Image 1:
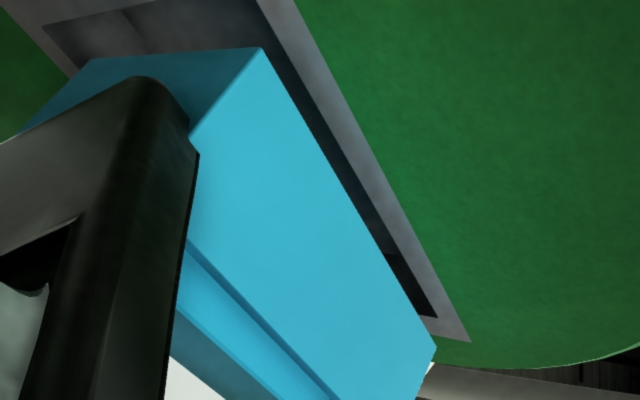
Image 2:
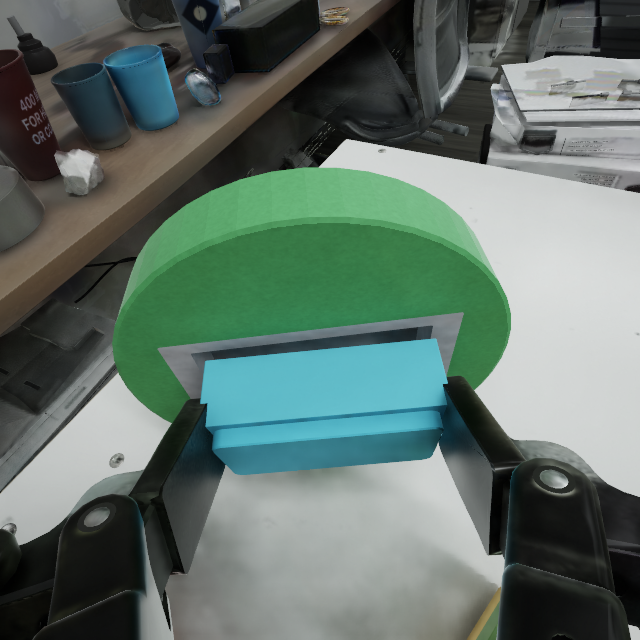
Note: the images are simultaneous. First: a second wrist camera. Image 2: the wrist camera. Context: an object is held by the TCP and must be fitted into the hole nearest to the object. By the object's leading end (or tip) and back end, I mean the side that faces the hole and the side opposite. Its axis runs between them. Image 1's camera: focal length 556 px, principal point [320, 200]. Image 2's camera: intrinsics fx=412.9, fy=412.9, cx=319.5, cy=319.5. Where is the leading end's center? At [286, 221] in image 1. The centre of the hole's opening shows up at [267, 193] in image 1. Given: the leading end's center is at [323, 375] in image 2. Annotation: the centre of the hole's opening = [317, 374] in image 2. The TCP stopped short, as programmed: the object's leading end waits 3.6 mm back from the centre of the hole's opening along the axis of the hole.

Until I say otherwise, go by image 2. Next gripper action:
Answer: Swing the object's back end 5 degrees toward the viewer, pivoting on its leading end. Move the object 2.0 mm to the left and 4.5 mm away from the viewer. Then guide it straight in.
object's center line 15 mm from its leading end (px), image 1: [234, 304]
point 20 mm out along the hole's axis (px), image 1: [206, 303]
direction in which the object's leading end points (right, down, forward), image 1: [0.47, -0.76, 0.45]
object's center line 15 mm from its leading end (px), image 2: [327, 423]
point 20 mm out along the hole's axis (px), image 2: [322, 433]
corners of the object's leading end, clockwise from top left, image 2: [204, 360], [436, 338], [423, 388], [234, 406]
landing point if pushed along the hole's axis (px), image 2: [322, 366]
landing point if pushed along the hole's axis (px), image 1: [296, 203]
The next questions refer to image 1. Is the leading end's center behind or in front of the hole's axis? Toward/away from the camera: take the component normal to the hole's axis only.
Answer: in front
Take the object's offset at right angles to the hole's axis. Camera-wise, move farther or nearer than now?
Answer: Farther
